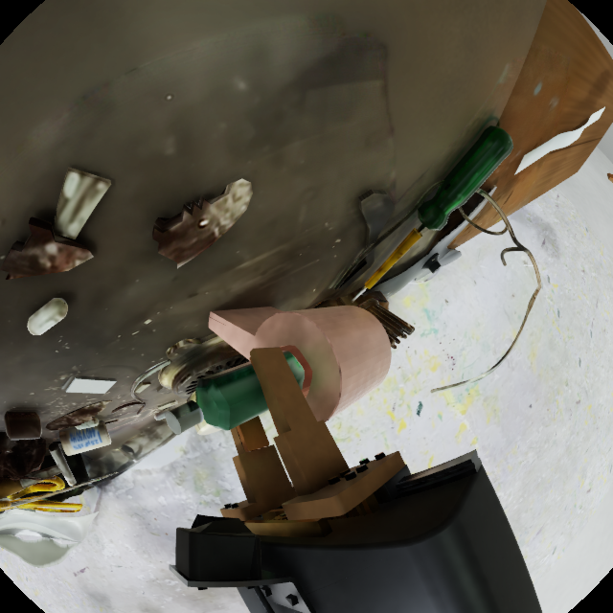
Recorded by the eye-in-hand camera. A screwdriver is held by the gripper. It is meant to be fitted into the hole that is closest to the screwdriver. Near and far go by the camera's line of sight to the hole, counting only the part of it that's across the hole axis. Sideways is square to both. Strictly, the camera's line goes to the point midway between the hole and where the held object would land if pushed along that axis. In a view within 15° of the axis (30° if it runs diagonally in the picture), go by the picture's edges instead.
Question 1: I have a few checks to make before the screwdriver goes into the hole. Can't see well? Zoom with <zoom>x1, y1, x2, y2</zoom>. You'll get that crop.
<zoom>90, 270, 320, 500</zoom>
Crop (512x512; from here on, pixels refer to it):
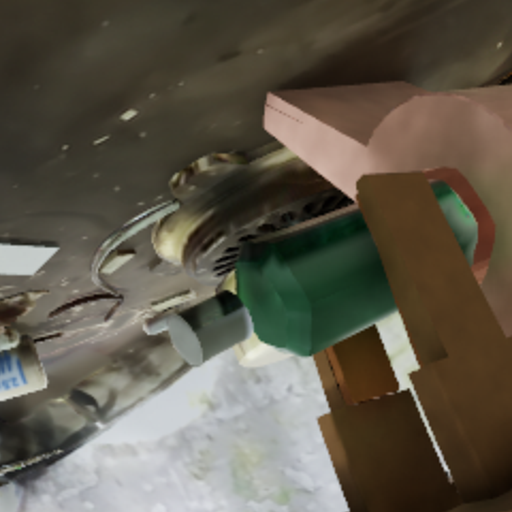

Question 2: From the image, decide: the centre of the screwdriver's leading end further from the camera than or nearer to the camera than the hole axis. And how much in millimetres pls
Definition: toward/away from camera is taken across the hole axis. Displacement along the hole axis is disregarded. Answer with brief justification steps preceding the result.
Leading end at [445, 225], hole at [443, 228]
Gap along the axis ≈ 1.6 mm
Pushed straight in, it lands at [450, 223]
Its miss has a component of 8.0 px nearer to the camera
Scale that way ≈ 3.07 px/mm
Offset = 8.0 / 3.07 = 2.6 mm
So: nearer, 2.6 mm

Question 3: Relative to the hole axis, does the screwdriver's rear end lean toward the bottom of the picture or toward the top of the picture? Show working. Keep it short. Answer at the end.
Leading end at [445, 225]
50 mm back along its center line: [260, 306]
If it were straight, that would be at [252, 285]
The difference has a component of 22.0 px toward the bottom of the picture
At about 5.74 px/mm, that's 22.0 / 5.74 = 3.8 mm
Its rear end leans asin(3.8 / 50) = 4° that way, so its leading end points toward the top of the picture
So: down
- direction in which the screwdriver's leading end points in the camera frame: [0.60, -0.13, 0.79]
